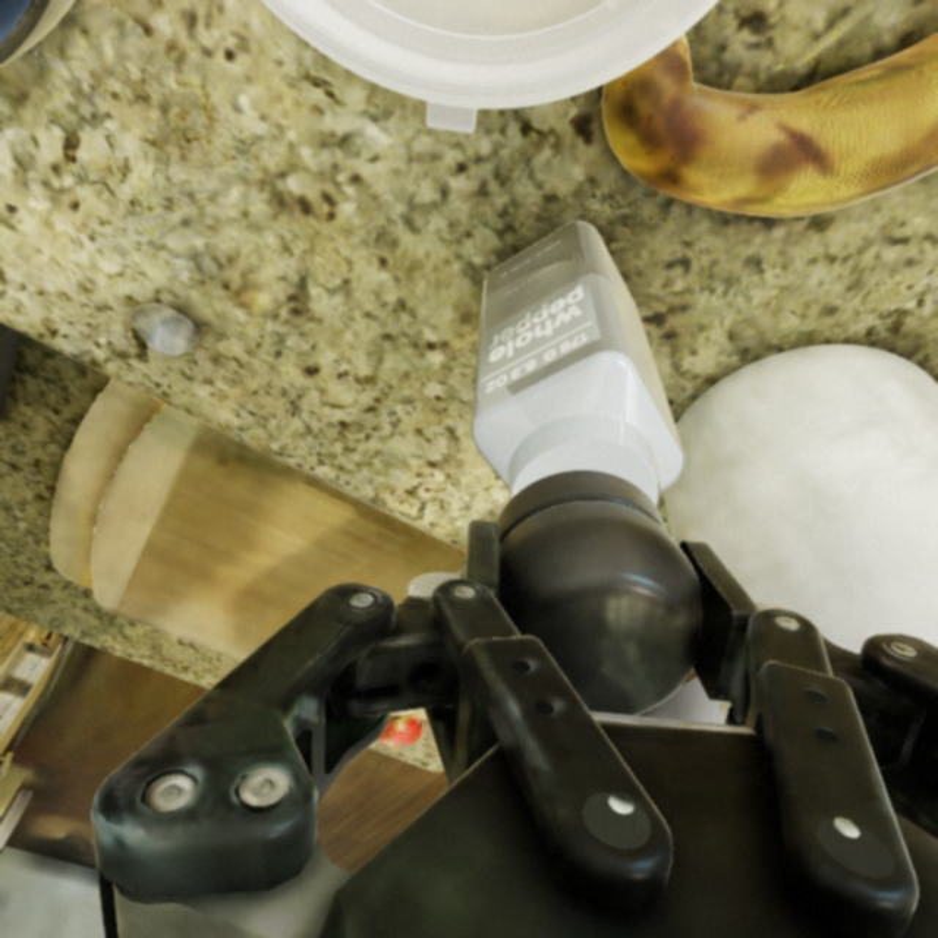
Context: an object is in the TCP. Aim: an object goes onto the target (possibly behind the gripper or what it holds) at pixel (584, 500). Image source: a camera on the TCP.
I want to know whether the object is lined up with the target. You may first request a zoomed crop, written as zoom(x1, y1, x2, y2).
zoom(350, 360, 730, 740)
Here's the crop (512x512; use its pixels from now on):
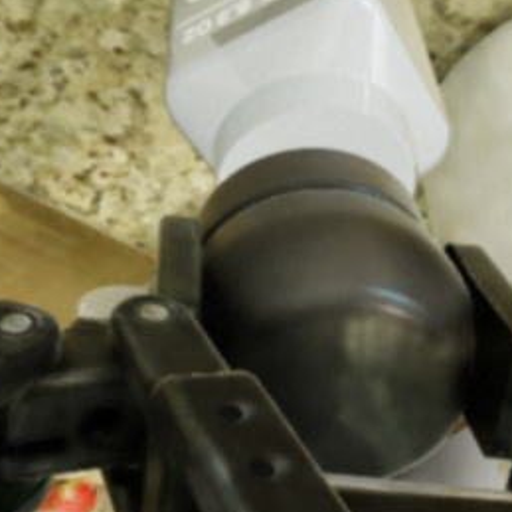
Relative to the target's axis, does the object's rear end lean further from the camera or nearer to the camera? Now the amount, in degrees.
nearer, 9.4°
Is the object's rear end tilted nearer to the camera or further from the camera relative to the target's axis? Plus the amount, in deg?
nearer, 9.4°
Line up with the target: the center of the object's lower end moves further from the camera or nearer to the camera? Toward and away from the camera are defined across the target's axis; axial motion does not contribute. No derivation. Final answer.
nearer
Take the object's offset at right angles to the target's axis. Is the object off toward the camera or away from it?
away
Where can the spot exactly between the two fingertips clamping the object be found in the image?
(312, 272)
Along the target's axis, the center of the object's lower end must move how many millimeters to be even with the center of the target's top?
11.1 mm
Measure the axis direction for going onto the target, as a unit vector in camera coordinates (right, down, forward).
[0.05, -0.63, 0.77]
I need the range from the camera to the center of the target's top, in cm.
18.6 cm
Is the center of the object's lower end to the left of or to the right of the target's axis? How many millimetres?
left, 3.3 mm
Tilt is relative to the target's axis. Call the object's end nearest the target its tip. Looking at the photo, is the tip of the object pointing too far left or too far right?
It's pointing too far left.
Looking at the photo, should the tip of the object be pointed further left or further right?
It should be pointed further right.
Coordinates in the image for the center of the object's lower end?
(306, 247)
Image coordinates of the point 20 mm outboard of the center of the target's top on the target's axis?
(324, 258)
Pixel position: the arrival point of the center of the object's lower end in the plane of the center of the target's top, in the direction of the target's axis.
(302, 210)
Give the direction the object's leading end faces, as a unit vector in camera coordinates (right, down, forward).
[0.04, -0.49, 0.87]
